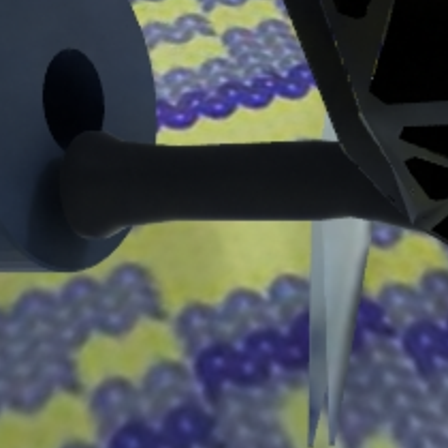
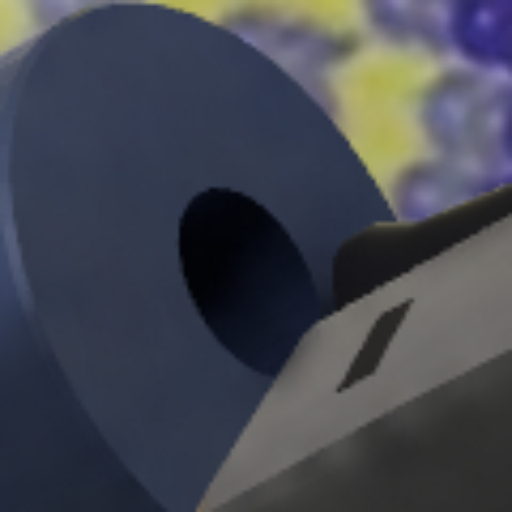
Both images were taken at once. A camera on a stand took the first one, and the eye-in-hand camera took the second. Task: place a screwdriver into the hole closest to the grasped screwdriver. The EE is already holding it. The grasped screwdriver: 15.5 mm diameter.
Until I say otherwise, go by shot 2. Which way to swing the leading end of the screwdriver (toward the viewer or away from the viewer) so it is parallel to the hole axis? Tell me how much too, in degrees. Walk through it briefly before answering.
Leading end at (386, 322)
10 mm back along its center line: (484, 268)
If it were straight, that would be at (483, 271)
The difference has a component of 2.0 px away from the viewer
At about 5.76 px/mm, that's 2.0 / 5.76 = 0.3 mm
Its rear end leans asin(0.3 / 10) = 2° that way, so its leading end points toward the viewer
Answer: 2 degrees away

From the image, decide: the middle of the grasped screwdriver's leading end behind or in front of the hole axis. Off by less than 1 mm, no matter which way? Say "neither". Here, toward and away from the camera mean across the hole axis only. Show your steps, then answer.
Shot 2: leading end at (386, 322), hole at (252, 281)
Shot 1: leading end at (85, 184), hole at (75, 101)
Let g be the gap along the axis, d the offset away from shot 2's camera, and s the offset downward in shot 2
s ≈ 8.2 mm
In shot 2 it looks 7.7 mm out along the axis: 0.84 g + 0.54 d - 0.01 s = 7.7
In shot 1 it looks 12.4 mm across the axis (down is positive): 0.92 d + 0.4 s = 12.4
Solving: g = 2.9 mm, d = 9.9 mm
Answer: behind

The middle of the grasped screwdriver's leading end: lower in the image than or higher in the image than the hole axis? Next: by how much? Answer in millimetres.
8.2 mm lower
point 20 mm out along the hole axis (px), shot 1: (189, 89)
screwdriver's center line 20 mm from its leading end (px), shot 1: (207, 182)
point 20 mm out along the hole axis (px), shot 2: (454, 170)
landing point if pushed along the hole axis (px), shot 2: (357, 338)
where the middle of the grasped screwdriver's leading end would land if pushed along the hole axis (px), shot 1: (69, 185)
